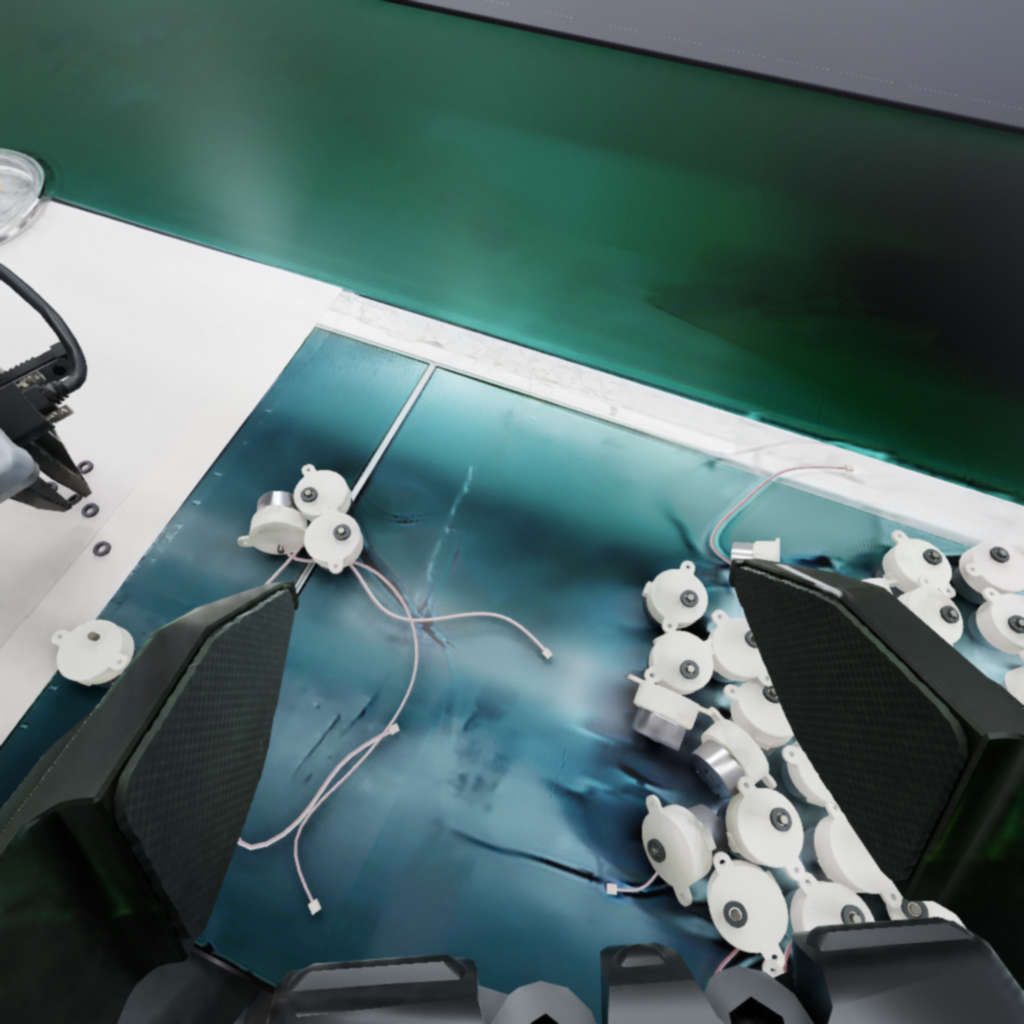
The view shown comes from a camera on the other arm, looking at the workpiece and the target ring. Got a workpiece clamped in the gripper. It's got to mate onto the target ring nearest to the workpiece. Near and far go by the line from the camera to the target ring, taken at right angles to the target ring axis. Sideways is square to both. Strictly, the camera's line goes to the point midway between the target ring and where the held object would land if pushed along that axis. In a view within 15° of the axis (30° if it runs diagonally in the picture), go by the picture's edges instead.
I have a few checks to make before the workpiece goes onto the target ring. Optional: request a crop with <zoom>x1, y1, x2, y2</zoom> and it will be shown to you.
<zoom>40, 450, 140, 550</zoom>
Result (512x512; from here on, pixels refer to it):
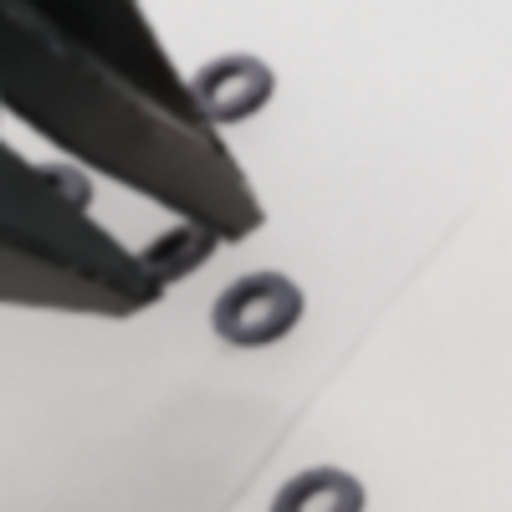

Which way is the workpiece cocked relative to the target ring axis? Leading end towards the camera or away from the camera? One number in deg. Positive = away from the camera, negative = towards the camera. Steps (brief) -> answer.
If it were straight, the workpiece would be seen about 46° from end-on
It's seen about 69° from end-on
Its upper end leans 69 - 46 = 23° away from the camera, so its leading end points towards the camera
Answer: -23
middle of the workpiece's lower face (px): (182, 260)
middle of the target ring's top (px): (252, 305)
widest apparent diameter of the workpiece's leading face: 93 px
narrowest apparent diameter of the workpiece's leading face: 32 px
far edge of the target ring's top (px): (225, 286)
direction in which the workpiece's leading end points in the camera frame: [0.27, 0.68, 0.68]

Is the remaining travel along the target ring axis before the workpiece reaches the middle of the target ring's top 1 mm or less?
no
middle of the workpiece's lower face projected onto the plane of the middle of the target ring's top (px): (248, 307)
